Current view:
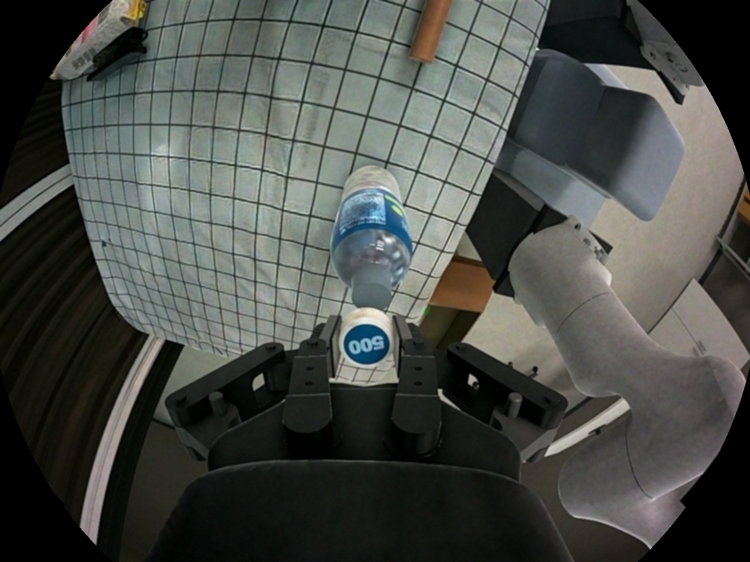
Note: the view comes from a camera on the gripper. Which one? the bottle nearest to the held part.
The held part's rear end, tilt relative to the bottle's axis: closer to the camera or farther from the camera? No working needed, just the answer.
closer

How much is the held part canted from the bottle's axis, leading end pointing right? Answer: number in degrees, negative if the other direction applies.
0

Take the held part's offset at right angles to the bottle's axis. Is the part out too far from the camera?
Yes
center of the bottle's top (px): (371, 298)
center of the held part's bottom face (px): (366, 332)
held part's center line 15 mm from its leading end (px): (366, 343)
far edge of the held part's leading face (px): (366, 355)
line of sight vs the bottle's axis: 43°
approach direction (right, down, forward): [-0.01, -0.64, 0.77]
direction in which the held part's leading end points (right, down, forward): [-0.02, -0.22, 0.98]
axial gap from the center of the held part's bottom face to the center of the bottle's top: 18.1 mm
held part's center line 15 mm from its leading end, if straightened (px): (366, 352)
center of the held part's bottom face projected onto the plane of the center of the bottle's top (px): (367, 310)
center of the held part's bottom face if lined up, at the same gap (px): (371, 320)
